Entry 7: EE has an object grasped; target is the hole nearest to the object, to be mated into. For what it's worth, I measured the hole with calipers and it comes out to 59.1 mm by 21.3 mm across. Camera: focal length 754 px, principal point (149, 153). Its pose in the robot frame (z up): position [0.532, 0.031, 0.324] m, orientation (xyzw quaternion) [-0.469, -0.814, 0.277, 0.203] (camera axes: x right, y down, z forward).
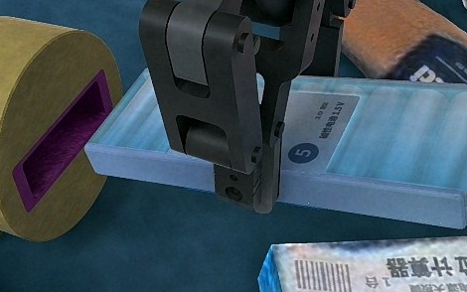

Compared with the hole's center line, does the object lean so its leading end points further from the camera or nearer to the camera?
further
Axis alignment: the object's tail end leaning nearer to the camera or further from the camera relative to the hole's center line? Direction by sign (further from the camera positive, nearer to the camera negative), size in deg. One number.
-8
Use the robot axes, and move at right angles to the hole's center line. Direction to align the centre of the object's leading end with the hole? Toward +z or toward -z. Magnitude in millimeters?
7.5 mm -z
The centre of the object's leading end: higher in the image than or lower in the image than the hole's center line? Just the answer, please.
higher
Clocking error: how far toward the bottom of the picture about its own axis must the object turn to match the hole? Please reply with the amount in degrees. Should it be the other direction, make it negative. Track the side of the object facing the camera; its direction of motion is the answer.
-1
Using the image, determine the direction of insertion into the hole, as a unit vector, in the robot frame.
[0.00, -0.97, -0.25]
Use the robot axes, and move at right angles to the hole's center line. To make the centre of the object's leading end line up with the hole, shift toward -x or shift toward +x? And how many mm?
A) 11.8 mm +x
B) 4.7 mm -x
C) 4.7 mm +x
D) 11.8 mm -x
A
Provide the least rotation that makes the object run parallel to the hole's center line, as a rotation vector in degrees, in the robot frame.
[-10, 0, 0]
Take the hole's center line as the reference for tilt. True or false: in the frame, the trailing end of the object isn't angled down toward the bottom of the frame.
True
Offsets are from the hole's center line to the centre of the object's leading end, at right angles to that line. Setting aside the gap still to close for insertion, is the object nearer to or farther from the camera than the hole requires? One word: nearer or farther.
farther
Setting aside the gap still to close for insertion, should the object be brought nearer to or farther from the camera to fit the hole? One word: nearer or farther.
nearer
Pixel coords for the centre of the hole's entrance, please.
(66, 138)
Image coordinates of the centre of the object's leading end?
(120, 118)
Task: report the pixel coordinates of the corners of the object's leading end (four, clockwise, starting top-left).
(144, 66), (155, 93), (94, 174), (80, 147)
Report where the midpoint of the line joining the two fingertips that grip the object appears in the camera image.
(278, 137)
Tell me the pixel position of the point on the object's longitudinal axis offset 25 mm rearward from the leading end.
(169, 123)
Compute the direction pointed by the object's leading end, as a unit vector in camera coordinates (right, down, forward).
[-0.82, -0.10, 0.56]
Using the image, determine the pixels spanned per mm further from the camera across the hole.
1.2
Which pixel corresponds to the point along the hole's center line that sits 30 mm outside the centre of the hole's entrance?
(125, 153)
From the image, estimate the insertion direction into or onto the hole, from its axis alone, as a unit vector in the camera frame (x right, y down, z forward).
[-0.86, -0.23, 0.45]
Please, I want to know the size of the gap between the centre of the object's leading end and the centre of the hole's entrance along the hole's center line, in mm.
22.3
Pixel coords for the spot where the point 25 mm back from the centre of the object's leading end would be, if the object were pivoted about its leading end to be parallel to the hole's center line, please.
(171, 131)
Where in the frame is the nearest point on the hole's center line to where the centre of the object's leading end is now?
(109, 149)
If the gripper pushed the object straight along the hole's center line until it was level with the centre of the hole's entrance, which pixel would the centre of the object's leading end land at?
(77, 108)
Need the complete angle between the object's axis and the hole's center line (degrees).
10
